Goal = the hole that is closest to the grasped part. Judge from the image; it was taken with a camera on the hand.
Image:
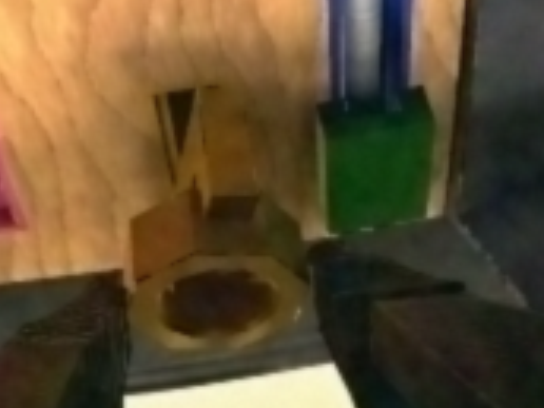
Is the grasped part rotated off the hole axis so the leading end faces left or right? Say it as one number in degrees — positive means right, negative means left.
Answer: 1

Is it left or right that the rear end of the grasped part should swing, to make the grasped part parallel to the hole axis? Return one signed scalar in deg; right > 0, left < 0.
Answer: 1

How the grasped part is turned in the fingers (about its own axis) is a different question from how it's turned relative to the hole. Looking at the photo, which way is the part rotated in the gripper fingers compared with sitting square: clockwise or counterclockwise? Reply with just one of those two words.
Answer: clockwise

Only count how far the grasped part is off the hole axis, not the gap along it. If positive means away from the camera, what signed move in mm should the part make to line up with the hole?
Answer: +2.7 mm

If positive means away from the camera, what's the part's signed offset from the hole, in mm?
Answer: -2.7 mm

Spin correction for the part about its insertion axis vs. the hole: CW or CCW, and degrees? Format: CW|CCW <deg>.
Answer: CCW 15

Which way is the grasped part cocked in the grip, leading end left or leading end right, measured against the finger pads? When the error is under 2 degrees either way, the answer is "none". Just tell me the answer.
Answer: none

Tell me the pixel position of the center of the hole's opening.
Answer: (200, 169)

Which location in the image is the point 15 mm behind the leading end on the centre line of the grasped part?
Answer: (209, 236)

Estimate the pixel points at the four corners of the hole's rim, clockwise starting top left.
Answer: (155, 95), (217, 86), (237, 231), (185, 239)

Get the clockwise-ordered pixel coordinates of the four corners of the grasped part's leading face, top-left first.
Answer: (196, 85), (241, 87), (204, 230), (165, 229)

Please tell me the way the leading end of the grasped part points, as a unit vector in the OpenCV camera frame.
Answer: [-0.08, -0.63, 0.78]

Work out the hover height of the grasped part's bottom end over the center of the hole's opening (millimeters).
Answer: 1.0

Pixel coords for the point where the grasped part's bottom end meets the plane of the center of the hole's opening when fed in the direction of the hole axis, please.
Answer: (200, 159)
